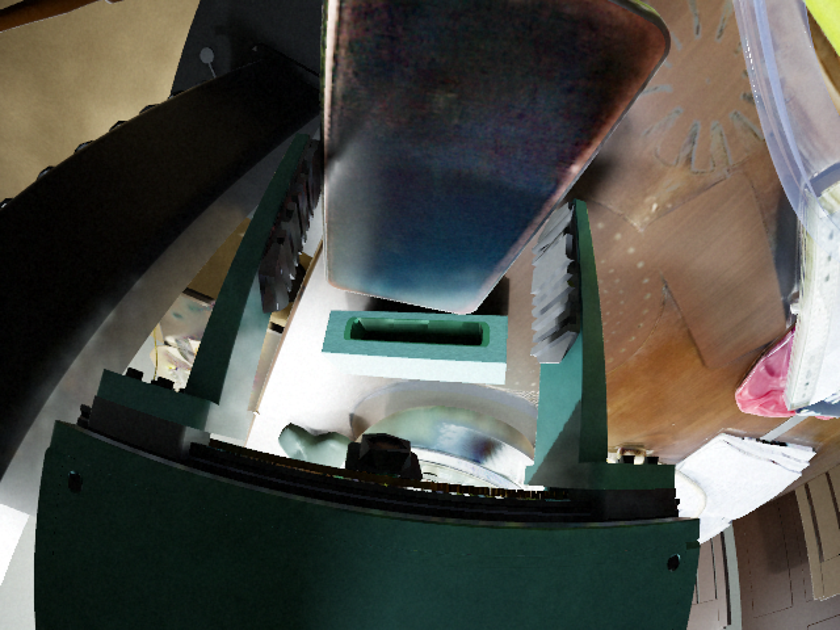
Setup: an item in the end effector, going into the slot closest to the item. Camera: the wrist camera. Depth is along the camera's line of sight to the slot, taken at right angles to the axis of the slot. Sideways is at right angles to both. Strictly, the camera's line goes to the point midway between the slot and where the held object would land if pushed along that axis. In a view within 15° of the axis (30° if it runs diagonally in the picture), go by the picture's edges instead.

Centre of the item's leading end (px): (399, 295)
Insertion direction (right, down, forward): [0.17, 0.44, 0.88]
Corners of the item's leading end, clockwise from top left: (335, 275), (465, 302), (464, 316), (331, 289)
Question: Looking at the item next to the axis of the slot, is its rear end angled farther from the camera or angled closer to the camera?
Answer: Closer
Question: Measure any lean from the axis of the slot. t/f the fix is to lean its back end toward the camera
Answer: false
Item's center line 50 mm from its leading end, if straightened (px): (372, 232)
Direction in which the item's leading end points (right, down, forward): [-0.18, 0.37, 0.91]
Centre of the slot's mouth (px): (414, 331)
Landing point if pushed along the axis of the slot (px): (415, 331)
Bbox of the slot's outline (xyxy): [349, 317, 483, 345]
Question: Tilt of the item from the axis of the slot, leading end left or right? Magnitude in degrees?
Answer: Left, 17 degrees
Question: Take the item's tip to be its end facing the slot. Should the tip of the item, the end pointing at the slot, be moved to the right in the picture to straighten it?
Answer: Yes
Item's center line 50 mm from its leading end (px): (418, 240)
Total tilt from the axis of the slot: 21 degrees
